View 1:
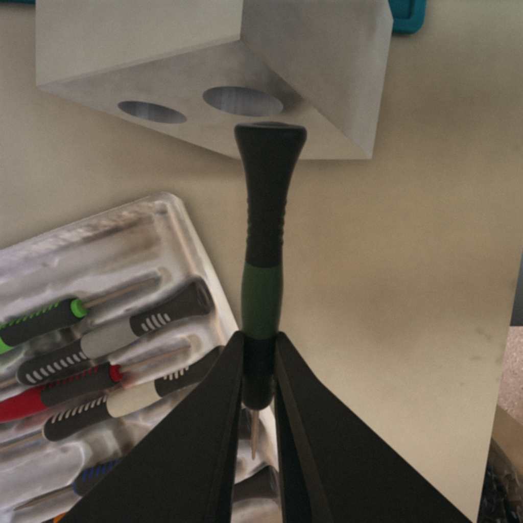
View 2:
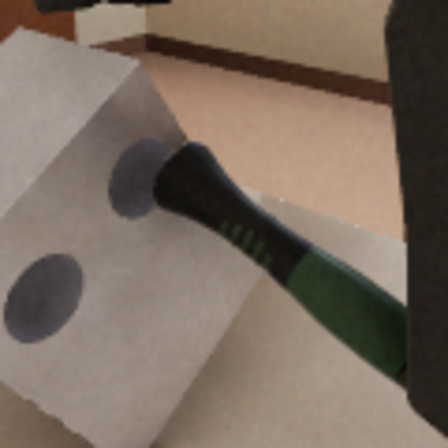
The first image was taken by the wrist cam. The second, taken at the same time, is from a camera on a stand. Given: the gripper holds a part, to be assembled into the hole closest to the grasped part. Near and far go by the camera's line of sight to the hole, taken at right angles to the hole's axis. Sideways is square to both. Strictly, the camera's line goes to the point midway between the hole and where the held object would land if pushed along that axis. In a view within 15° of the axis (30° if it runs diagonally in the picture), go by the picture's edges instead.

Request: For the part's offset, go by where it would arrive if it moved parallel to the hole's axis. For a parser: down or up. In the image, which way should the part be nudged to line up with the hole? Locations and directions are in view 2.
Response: down
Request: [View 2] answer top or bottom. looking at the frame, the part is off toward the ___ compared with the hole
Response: top
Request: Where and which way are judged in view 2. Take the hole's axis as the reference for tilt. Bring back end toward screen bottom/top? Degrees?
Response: Toward screen top, 13°
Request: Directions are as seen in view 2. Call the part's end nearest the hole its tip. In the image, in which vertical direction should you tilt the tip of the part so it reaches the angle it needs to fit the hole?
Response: Down
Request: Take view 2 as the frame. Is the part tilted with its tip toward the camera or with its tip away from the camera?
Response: It's tilted 14° with its tip toward the camera.
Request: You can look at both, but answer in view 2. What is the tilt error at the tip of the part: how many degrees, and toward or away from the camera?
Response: 14° toward the camera
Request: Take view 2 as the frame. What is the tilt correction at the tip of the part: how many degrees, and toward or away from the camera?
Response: 14° away from the camera
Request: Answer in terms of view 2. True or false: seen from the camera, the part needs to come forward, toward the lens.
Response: True
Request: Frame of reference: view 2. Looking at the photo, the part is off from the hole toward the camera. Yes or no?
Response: No
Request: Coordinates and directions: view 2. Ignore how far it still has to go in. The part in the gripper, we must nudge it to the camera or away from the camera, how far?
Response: To the camera, 5.3 mm.
